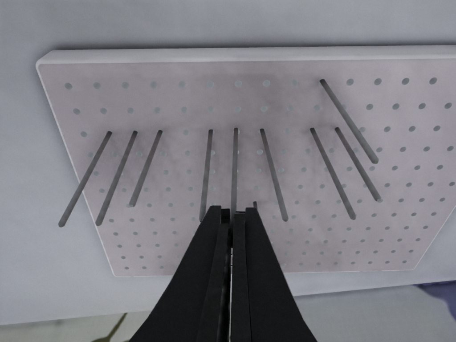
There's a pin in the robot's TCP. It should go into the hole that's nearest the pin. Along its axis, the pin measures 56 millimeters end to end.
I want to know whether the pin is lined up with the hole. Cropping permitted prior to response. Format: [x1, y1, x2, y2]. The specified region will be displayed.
[180, 80, 280, 180]
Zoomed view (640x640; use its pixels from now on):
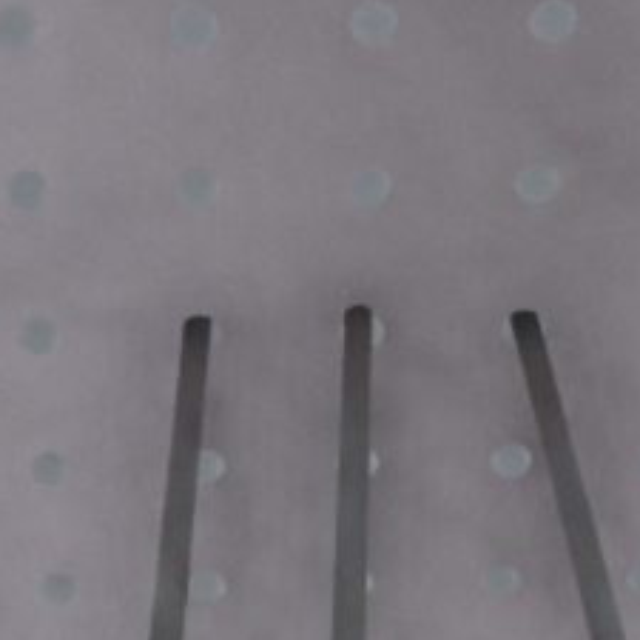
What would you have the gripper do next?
Tilt the pin's rear end 3° to the right, pivoting on its leading end. Shift the pin 1.6 mm away from the viewer. Then push it straight in.
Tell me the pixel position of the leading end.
(358, 311)
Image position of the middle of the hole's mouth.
(362, 331)
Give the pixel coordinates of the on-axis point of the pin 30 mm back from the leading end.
(348, 637)
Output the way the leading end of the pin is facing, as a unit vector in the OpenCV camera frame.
[0.04, -0.63, 0.77]
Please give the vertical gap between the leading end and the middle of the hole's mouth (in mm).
0.4 mm
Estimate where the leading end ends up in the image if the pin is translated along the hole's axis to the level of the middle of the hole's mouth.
(358, 308)
